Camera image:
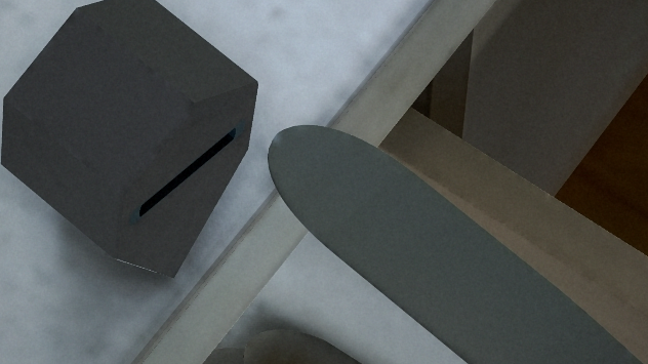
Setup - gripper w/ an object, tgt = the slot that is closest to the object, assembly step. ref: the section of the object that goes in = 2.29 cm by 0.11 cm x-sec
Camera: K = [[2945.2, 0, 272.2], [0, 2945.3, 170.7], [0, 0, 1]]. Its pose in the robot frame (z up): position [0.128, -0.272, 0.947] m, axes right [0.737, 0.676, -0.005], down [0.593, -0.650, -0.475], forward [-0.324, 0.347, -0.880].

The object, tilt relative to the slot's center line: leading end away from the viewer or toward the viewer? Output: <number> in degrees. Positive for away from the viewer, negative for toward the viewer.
0
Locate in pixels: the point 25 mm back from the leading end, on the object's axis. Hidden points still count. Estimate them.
(378, 216)
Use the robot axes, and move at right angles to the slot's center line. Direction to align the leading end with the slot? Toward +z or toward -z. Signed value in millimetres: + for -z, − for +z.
-2.5
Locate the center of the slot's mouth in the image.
(188, 171)
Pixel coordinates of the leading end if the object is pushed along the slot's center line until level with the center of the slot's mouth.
(254, 115)
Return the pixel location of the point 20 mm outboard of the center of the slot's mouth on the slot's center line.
(268, 237)
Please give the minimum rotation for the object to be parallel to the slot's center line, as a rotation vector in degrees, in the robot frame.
[0, -1, 0]
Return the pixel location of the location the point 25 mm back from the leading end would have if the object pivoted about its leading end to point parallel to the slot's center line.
(379, 215)
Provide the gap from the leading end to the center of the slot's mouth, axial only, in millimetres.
5.8
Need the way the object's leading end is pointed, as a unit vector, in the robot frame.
[-1.00, 0.01, 0.01]
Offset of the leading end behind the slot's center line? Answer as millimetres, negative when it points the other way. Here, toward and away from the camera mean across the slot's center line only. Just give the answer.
8.8
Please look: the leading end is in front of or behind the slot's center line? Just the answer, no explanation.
behind
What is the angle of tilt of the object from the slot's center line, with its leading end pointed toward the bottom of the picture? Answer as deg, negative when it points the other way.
-1
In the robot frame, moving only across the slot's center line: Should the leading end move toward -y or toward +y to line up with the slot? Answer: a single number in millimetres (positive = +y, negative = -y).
-17.8
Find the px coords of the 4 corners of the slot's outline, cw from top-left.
(140, 206), (236, 126), (234, 138), (138, 218)
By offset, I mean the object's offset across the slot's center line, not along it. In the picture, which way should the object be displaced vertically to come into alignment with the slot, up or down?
Down
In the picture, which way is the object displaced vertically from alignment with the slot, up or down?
Up
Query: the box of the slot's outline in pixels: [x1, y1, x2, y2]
[138, 126, 236, 218]
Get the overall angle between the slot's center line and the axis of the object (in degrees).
1
